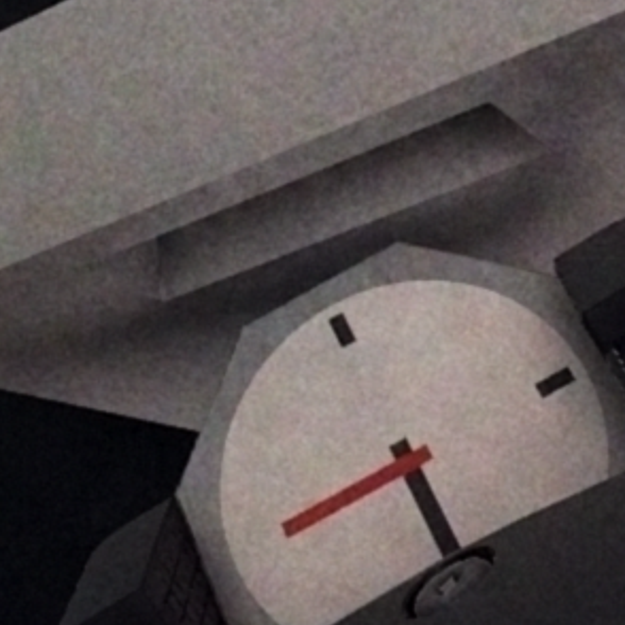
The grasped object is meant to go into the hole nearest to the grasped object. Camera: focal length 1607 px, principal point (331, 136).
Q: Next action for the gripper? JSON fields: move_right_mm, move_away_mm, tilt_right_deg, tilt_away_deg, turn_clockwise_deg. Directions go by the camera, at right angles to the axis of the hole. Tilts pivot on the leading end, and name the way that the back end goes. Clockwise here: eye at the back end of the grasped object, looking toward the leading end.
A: {"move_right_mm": -0.5, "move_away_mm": -12.0, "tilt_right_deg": -12, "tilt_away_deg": 13, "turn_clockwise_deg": -13}
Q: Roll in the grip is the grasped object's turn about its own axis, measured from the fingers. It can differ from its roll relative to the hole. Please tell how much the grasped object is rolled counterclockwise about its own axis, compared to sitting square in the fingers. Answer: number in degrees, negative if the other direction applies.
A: -5
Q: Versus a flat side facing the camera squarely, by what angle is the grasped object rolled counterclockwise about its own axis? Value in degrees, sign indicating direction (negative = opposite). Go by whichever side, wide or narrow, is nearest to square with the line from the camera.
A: 5
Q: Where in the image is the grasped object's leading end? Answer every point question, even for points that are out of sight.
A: (339, 311)
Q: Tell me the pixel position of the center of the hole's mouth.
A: (310, 211)
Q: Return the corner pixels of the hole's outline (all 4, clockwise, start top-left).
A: (71, 270), (489, 101), (553, 150), (164, 301)
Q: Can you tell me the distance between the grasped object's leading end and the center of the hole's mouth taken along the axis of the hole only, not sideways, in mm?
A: 5.1 mm
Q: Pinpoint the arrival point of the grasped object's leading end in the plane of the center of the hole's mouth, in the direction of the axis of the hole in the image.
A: (327, 256)
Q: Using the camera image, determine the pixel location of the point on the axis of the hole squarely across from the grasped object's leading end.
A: (324, 269)
